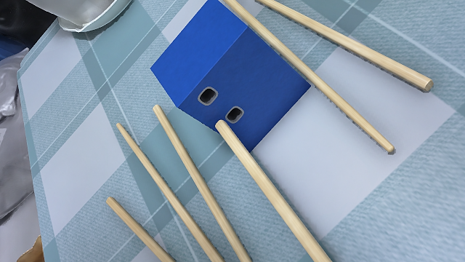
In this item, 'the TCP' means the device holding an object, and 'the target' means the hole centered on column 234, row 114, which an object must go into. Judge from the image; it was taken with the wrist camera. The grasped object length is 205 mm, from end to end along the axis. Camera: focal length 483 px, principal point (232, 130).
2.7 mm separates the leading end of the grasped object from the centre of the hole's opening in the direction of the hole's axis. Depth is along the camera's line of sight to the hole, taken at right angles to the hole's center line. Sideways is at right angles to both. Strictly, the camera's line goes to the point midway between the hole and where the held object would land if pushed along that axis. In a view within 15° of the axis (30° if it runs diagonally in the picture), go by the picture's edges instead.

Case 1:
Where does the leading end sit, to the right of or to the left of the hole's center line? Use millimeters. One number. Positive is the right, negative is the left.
-8
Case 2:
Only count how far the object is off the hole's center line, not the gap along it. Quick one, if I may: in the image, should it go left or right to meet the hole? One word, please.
right
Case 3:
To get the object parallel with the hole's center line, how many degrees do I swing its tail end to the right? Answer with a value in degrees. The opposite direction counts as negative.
1
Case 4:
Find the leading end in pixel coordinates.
(220, 124)
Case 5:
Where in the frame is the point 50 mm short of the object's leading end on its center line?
(270, 191)
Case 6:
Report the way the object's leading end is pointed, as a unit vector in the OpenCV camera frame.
[-0.44, -0.57, 0.70]
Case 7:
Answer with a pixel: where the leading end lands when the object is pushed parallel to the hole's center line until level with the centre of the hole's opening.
(217, 121)
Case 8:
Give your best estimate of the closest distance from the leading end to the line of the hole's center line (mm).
9 mm
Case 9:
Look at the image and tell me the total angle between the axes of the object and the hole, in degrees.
1°
